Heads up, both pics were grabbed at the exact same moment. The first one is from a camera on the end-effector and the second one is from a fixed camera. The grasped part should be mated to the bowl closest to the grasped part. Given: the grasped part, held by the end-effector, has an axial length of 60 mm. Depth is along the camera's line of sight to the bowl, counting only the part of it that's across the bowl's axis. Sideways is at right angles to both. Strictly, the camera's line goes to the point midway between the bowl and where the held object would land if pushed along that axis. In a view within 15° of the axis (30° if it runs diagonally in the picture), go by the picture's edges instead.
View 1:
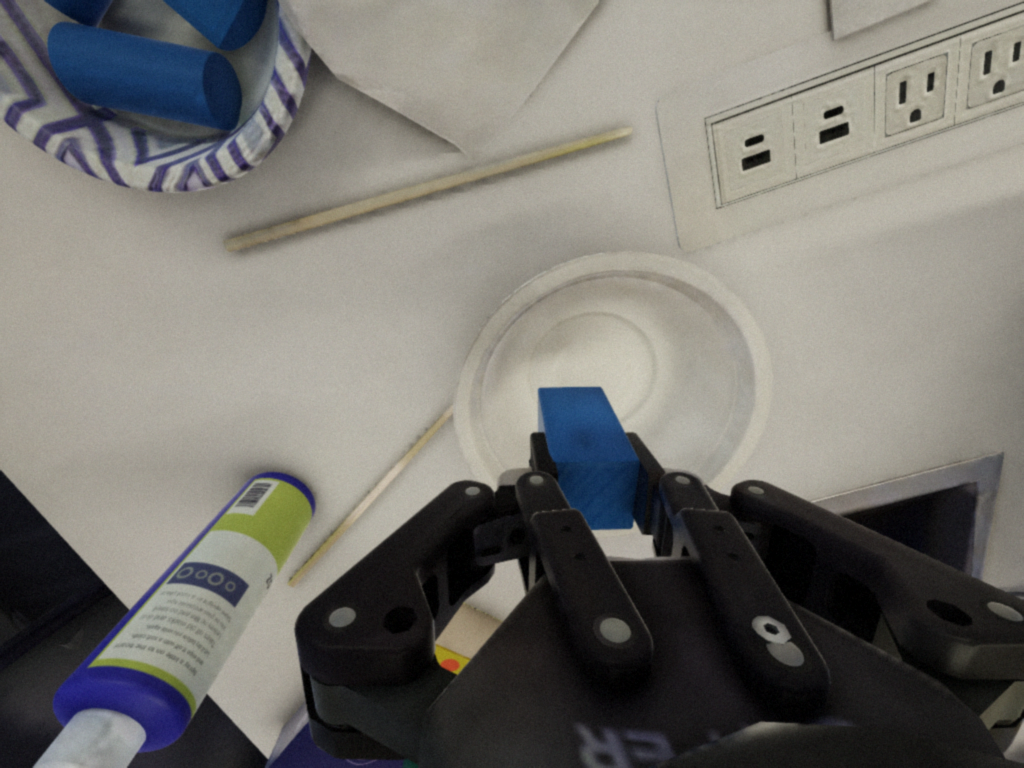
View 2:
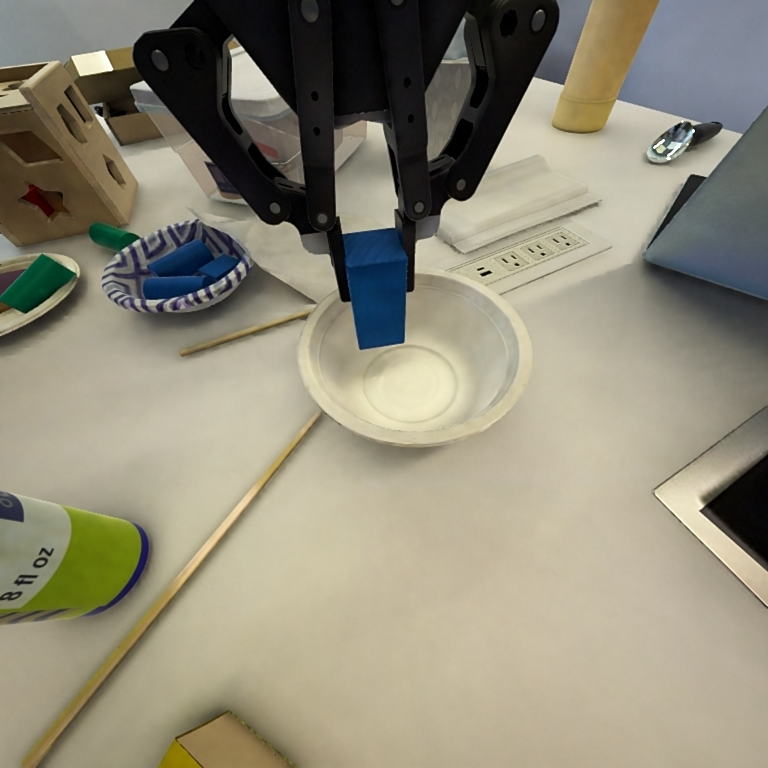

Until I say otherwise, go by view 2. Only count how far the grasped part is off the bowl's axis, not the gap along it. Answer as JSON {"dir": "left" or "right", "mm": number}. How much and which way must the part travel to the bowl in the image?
{"dir": "right", "mm": 23}
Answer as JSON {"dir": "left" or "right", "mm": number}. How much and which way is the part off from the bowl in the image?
{"dir": "left", "mm": 23}
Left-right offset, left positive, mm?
23 mm
